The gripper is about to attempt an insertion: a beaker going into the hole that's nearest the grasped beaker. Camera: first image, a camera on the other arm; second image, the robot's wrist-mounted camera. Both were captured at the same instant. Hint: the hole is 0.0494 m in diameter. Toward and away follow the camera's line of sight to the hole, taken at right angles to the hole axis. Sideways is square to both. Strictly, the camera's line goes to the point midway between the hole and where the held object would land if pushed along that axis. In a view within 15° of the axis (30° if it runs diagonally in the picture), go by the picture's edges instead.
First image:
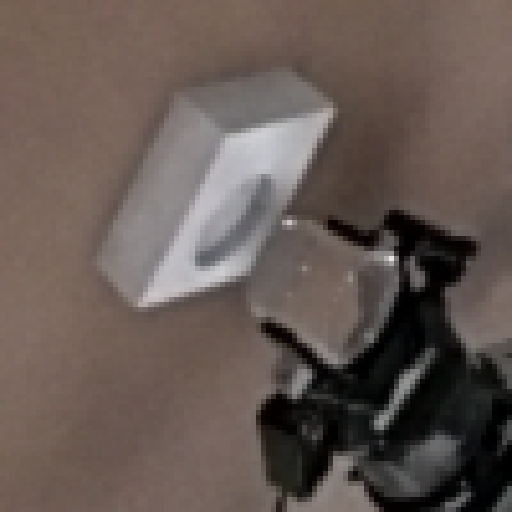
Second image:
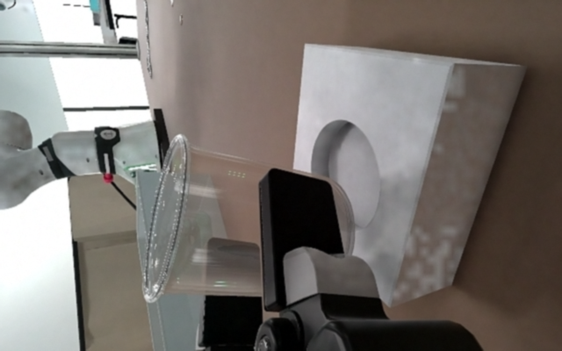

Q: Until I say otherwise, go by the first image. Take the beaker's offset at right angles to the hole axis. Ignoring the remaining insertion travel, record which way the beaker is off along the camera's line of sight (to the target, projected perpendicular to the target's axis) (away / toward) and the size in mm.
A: Away, 24 mm
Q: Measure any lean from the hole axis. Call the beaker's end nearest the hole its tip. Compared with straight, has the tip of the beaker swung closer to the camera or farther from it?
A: farther
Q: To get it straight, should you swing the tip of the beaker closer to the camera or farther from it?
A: closer
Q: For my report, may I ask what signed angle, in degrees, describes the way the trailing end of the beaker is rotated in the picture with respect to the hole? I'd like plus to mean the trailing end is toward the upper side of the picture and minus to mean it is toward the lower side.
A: +11°
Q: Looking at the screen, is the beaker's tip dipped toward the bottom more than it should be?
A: Yes
